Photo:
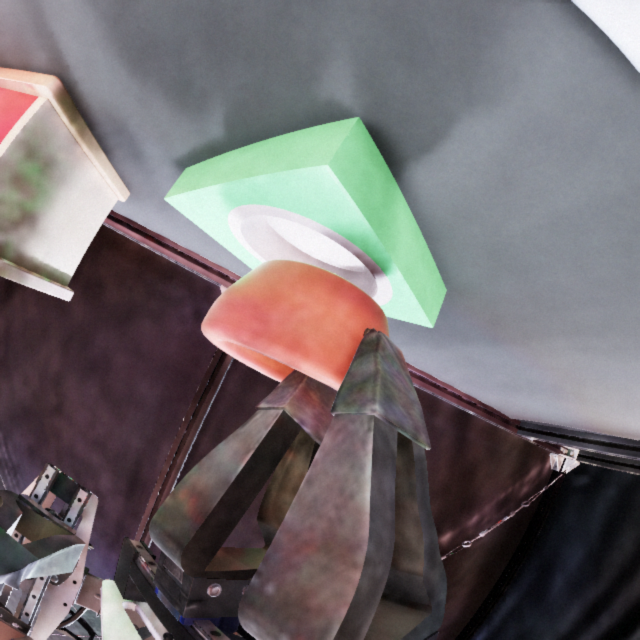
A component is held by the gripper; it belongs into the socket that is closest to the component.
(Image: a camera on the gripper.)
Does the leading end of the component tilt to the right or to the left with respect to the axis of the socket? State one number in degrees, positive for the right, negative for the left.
-1
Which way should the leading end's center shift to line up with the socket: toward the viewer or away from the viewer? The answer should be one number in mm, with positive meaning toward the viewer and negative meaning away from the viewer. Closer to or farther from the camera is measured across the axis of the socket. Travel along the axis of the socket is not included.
-26.6
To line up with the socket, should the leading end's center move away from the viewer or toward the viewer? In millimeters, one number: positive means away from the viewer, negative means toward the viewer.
26.6
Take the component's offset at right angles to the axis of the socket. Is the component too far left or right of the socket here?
right
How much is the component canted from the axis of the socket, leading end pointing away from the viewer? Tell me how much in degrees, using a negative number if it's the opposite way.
7
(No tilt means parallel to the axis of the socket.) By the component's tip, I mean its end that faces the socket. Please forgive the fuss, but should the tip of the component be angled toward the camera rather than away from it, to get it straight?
Yes
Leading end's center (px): (321, 299)
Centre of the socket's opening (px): (306, 262)
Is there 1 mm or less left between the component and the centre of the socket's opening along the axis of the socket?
No
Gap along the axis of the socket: 19.9 mm
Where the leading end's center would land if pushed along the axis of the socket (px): (343, 256)
